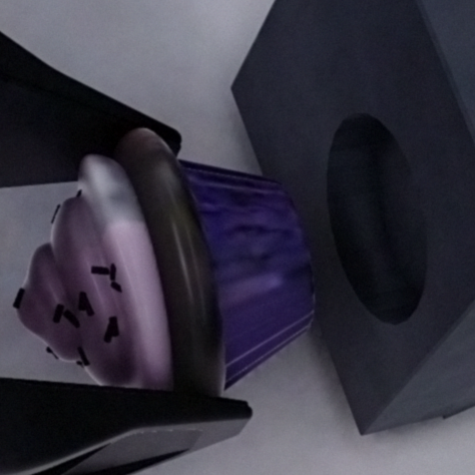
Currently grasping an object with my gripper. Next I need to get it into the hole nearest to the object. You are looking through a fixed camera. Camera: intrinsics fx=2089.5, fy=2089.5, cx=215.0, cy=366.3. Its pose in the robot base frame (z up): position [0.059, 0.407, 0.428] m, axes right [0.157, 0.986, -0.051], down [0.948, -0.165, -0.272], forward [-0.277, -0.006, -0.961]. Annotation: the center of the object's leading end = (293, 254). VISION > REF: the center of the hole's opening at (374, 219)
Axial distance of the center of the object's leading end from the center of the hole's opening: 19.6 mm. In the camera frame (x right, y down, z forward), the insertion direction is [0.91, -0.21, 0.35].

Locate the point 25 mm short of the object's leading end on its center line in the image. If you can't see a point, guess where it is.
(164, 282)
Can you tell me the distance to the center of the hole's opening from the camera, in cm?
40.3 cm
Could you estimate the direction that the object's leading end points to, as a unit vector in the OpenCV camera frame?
[0.96, -0.21, 0.18]
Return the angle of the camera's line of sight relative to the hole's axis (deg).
64.5
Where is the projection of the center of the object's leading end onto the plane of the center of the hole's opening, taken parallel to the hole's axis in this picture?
(385, 235)
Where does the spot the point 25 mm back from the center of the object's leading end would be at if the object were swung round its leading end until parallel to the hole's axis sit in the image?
(170, 280)
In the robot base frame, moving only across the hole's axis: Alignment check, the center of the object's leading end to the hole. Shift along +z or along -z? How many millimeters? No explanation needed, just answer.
1.9 mm -z
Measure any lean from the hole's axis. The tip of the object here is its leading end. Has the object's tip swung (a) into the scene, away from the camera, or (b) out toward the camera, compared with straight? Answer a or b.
b
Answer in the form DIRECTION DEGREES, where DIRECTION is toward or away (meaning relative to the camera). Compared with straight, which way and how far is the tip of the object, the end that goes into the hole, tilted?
toward 9.8
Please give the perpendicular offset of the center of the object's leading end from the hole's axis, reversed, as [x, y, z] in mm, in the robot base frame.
[-4.2, -1.3, -1.9]
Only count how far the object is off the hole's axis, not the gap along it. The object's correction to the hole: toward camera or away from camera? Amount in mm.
Away from camera, 3.4 mm.
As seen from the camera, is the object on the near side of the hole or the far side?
near
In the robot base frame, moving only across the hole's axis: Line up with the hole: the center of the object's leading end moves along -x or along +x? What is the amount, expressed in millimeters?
4.2 mm -x
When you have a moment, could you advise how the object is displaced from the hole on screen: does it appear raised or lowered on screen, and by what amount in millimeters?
Lowered, 3.4 mm
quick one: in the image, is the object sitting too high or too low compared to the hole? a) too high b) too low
b
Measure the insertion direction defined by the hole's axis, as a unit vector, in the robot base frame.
[-0.15, 0.93, -0.33]
